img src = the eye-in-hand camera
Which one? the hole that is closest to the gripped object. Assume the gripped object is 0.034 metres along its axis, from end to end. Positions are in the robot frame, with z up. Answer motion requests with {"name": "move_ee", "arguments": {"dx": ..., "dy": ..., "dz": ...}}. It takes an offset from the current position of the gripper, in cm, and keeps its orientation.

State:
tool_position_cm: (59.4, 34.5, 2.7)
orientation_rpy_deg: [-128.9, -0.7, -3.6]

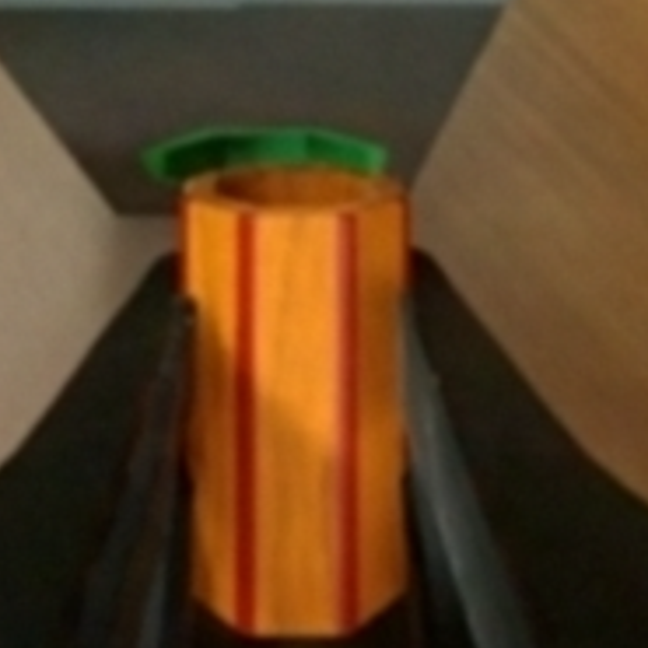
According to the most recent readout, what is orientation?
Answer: [-128.9, -0.7, -3.6]

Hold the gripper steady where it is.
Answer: {"name": "move_ee", "arguments": {"dx": 0.0, "dy": 0.0, "dz": 0.0}}
